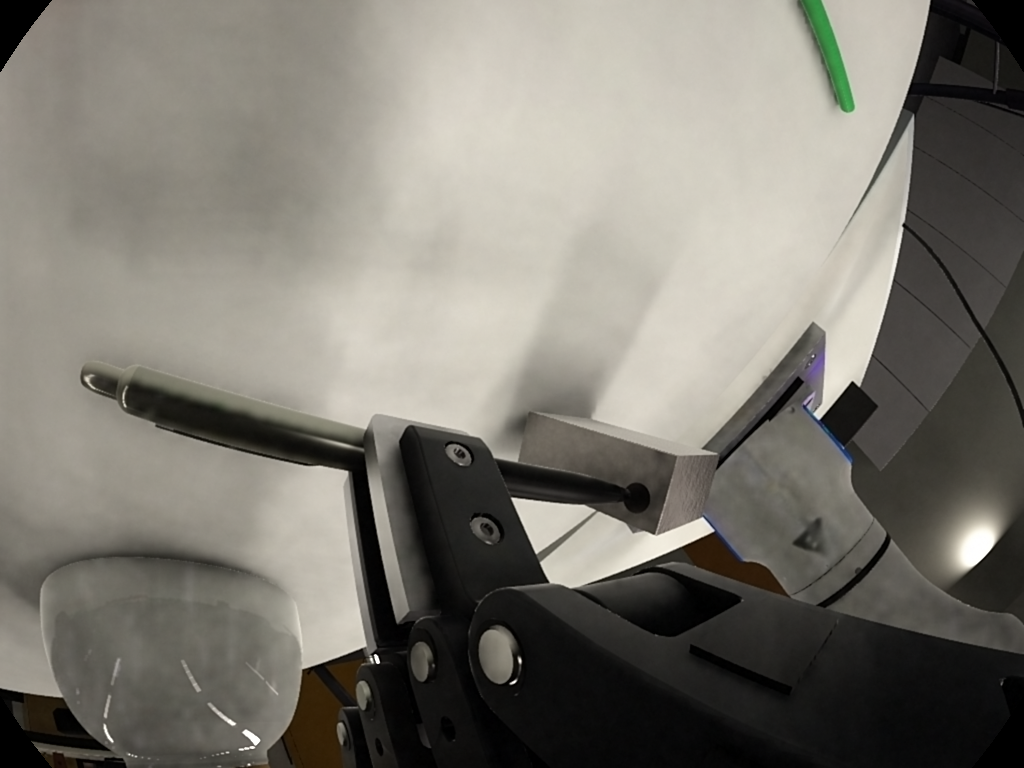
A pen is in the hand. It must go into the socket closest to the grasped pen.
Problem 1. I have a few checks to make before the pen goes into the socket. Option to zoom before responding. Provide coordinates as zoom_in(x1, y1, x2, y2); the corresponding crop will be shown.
zoom_in(560, 450, 680, 570)
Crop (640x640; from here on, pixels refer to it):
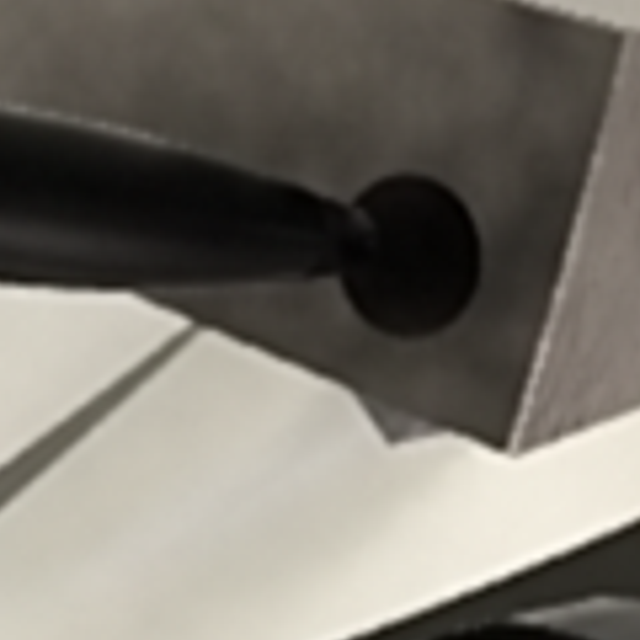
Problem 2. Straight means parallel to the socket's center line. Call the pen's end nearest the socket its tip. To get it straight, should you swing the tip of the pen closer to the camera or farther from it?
farther
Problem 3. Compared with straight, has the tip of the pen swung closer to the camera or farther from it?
closer
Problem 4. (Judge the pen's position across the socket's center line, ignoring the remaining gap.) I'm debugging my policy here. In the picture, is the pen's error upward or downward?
Upward
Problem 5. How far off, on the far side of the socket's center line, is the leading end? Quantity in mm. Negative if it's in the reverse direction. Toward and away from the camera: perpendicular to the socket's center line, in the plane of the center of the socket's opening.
1.8
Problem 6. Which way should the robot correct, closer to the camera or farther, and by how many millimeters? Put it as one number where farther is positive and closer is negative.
-1.8 mm
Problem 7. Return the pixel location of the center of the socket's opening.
(407, 256)
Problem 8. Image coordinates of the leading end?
(355, 241)
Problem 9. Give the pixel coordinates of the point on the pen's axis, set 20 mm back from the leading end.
(109, 210)
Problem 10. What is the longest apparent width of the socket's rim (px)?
166 px
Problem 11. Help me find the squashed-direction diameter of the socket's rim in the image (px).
145 px
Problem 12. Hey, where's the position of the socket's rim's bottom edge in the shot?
(419, 339)
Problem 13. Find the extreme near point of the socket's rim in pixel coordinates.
(480, 243)
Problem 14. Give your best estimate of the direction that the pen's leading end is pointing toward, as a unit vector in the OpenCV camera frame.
[0.80, 0.26, 0.54]
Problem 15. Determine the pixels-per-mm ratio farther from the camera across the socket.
15.3
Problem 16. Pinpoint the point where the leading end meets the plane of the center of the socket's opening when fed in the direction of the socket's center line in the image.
(377, 238)
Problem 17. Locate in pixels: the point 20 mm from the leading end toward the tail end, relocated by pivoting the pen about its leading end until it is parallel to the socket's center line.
(150, 272)
